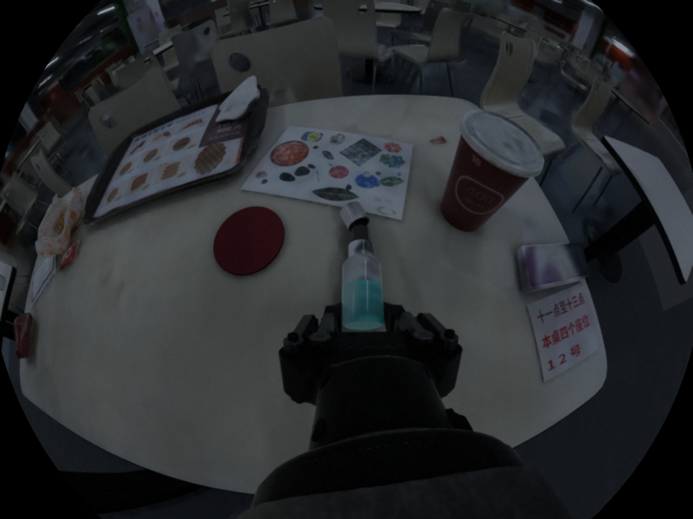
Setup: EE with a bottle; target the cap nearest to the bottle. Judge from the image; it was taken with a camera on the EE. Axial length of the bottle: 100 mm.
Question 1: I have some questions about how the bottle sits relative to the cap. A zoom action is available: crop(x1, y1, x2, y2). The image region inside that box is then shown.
crop(320, 200, 420, 300)
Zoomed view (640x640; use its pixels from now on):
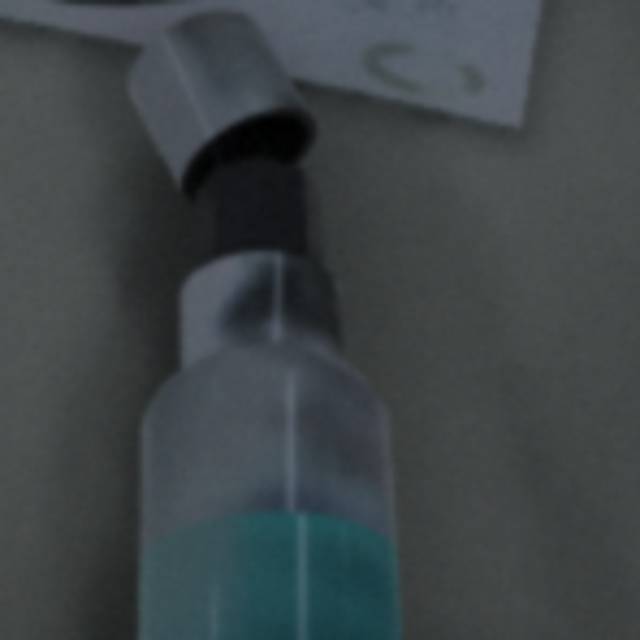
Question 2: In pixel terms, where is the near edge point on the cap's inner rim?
(234,129)
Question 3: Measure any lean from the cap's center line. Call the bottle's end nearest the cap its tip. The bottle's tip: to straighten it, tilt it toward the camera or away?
Toward, by 13°.
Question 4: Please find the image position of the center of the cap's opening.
(249,157)
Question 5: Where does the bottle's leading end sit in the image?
(257,194)
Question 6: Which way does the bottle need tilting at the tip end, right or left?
Left
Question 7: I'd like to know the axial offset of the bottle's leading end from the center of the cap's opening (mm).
6.9
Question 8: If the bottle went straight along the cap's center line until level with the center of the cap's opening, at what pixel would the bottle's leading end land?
(239,161)
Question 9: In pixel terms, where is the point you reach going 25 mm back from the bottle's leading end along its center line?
(262,325)
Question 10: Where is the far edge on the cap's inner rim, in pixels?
(264,183)
